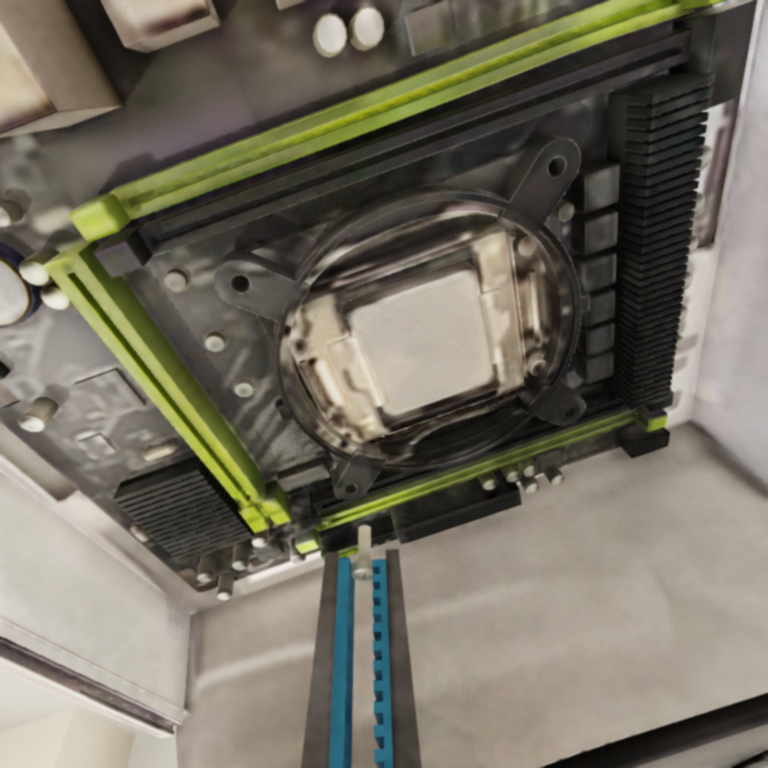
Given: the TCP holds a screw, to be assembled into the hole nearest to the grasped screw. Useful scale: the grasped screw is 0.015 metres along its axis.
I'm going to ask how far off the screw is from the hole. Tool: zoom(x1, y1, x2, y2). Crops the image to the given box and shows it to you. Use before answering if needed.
zoom(290, 440, 440, 590)
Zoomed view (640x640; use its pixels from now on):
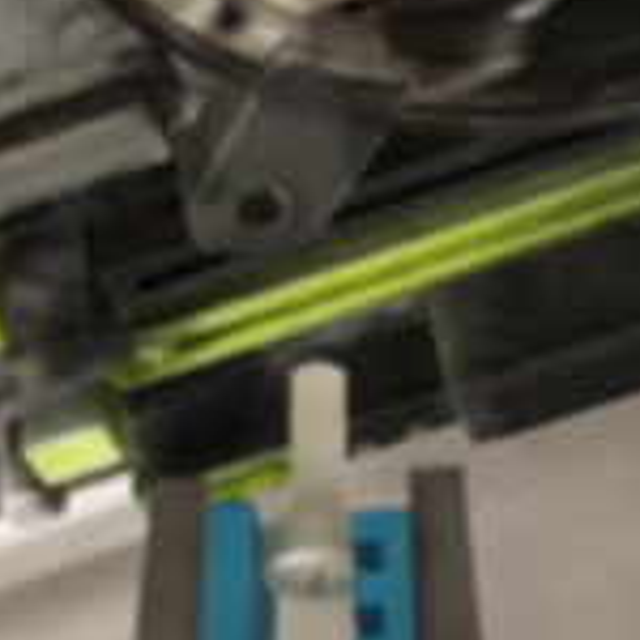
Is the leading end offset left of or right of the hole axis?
Right
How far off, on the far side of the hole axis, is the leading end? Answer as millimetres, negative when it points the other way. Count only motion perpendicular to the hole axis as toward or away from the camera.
-1.4
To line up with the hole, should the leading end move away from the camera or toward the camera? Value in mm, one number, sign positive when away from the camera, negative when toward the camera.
+1.4
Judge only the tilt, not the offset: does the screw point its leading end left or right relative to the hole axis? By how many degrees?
Right, 9.1 degrees
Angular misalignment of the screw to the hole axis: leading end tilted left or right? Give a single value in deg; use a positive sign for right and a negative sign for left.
+9.1
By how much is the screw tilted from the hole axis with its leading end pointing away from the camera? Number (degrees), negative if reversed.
-8.4
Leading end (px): (319, 371)
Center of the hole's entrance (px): (260, 211)
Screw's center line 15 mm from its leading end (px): (318, 580)
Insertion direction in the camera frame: [-0.18, -0.56, 0.81]
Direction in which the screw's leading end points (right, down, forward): [-0.03, -0.69, 0.73]
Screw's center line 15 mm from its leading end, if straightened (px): (350, 559)
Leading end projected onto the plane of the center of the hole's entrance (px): (288, 194)
